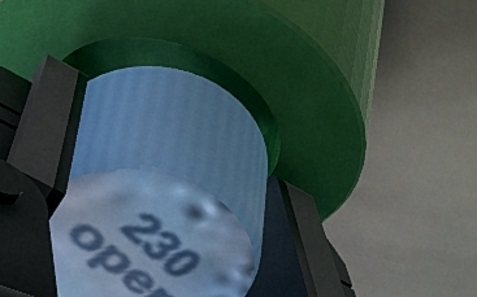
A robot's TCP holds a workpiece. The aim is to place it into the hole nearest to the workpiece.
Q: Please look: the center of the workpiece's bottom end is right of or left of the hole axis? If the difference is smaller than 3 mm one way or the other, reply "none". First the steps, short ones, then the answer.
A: Leading end at [157, 154], hole at [159, 128]
Gap along the axis ≈ 5.3 mm
Pushed straight in, it lands at [165, 129]
Its miss has a component of 5.8 px right
Scale that way ≈ 6.31 px/mm
Offset = 5.8 / 6.31 = 0.9 mm
=> none

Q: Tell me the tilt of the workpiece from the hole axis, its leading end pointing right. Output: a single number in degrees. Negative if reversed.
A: -5

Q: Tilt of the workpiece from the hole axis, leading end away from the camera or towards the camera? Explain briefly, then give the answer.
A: If it were straight, the workpiece would be seen about 51° from end-on
It's seen about 40° from end-on
Its tail end leans 51 - 40 = 11° towards the camera, so its leading end points away from the camera
=> away
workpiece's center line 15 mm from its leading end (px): [144, 221]
